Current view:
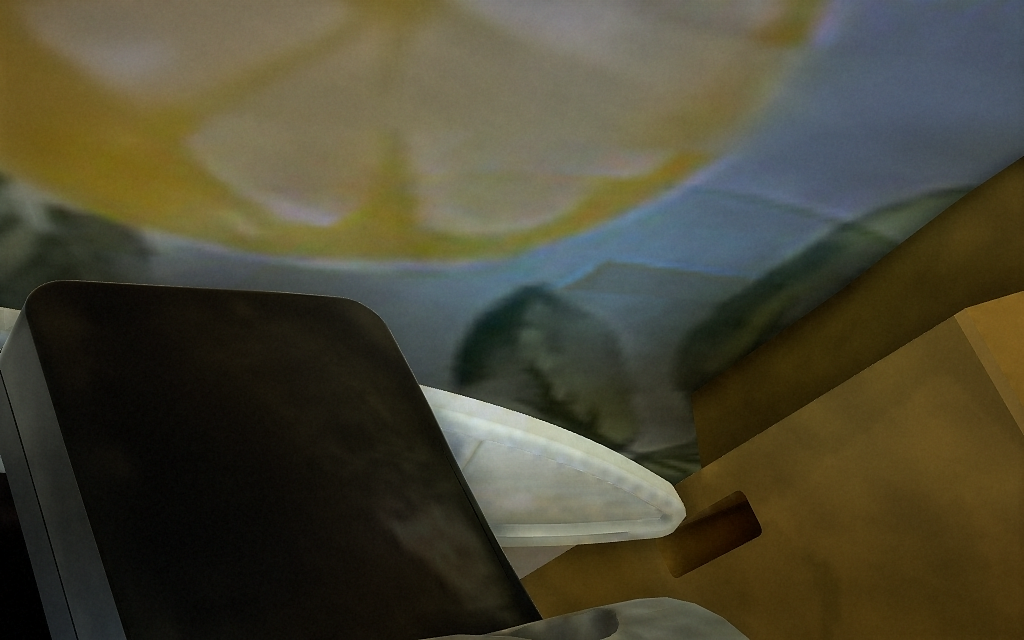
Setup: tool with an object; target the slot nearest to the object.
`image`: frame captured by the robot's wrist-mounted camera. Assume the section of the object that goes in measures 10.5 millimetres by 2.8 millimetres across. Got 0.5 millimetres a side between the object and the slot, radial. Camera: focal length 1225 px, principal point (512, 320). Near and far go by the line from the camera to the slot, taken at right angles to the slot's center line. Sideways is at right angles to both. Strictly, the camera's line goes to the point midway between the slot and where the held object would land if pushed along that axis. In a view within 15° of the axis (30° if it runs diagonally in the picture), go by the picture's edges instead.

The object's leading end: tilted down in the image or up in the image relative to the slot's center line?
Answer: Down
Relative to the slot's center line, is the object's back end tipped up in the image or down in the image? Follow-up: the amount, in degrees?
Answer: 22° up
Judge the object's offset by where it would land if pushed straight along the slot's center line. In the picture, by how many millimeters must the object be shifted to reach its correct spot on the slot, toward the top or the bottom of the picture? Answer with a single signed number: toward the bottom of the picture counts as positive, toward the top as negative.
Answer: +2.6 mm
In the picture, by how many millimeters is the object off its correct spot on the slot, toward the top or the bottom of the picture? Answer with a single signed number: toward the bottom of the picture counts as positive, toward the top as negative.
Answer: -2.6 mm
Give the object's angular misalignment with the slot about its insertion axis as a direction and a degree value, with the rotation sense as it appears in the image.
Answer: anticlockwise 23 deg
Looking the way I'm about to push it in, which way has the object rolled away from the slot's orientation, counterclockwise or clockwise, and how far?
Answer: Counterclockwise, 23°.
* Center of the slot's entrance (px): (706, 536)
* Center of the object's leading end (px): (674, 512)
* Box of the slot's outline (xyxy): [653, 487, 764, 580]
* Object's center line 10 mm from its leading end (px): (574, 494)
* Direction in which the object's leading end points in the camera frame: [0.81, 0.21, 0.55]
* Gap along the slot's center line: 2.8 mm
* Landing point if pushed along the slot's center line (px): (699, 502)
